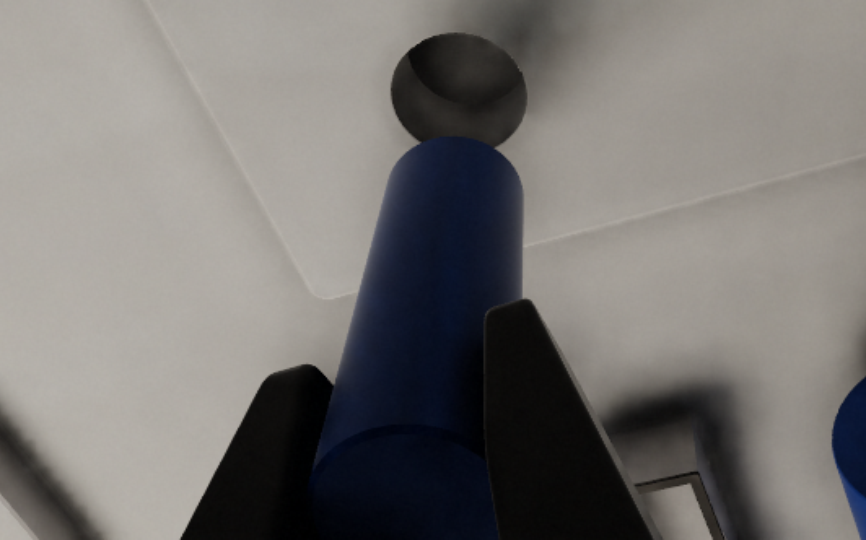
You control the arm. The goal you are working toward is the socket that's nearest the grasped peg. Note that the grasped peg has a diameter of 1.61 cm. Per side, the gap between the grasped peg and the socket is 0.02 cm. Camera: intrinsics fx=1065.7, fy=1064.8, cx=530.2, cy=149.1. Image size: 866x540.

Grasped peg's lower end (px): (455, 196)
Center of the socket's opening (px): (459, 96)
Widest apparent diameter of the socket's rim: 136 px
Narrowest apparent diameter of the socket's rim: 119 px
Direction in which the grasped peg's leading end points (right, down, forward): [0.00, -0.44, 0.90]
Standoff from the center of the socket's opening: 12.5 mm
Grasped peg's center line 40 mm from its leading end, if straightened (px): (406, 451)
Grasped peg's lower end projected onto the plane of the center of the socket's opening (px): (465, 143)

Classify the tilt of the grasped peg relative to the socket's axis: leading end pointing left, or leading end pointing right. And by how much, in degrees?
Left, 1 degree

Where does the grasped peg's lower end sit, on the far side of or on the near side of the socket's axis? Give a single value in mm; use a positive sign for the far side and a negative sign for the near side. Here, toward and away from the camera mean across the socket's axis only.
6.5

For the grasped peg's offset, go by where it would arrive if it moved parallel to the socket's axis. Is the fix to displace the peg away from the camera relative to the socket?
No

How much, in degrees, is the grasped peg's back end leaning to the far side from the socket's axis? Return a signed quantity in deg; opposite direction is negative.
-4

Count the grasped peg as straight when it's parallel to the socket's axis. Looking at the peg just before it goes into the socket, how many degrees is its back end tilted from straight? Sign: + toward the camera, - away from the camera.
+4°
